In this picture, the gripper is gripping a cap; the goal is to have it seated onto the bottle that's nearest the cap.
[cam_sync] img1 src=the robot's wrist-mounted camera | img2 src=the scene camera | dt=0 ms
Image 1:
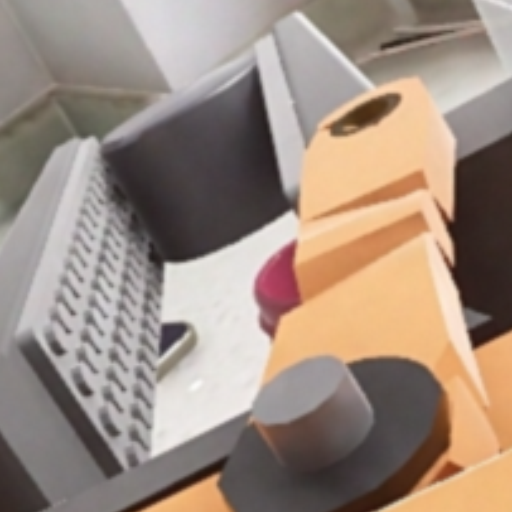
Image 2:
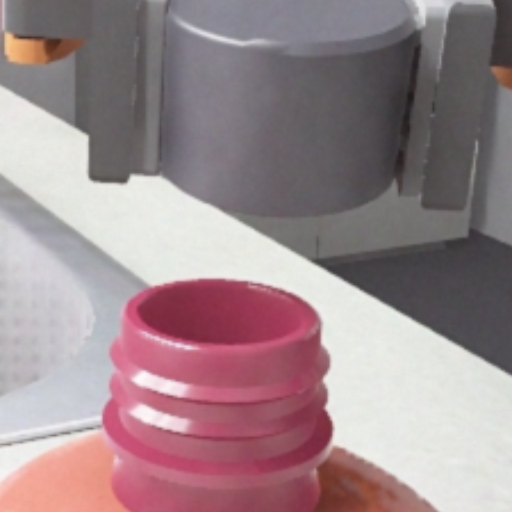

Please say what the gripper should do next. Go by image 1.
Swing the cap's top 10.5° nearer to the camera, pivoting on its bottom. Shift the cap 5.9 mm to the right and 7.0 mm further from the camera. Then slide it straight on.
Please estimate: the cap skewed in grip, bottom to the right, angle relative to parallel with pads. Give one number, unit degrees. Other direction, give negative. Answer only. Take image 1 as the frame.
-0.5
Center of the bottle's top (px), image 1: (317, 260)
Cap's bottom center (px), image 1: (244, 214)
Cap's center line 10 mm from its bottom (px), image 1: (208, 152)
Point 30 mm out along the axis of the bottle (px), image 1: (223, 88)
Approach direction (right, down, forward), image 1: [0.49, 0.83, 0.28]
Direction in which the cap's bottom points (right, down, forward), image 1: [0.50, 0.86, 0.10]
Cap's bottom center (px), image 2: (274, 164)
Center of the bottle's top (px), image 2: (220, 311)
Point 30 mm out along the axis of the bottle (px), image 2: (231, 36)
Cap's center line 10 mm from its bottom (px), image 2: (282, 80)
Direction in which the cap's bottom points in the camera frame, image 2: [0.01, 0.87, 0.49]
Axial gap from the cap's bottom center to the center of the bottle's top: 14.8 mm
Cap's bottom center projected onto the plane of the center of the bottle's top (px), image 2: (268, 289)
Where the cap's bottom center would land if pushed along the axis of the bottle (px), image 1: (292, 299)
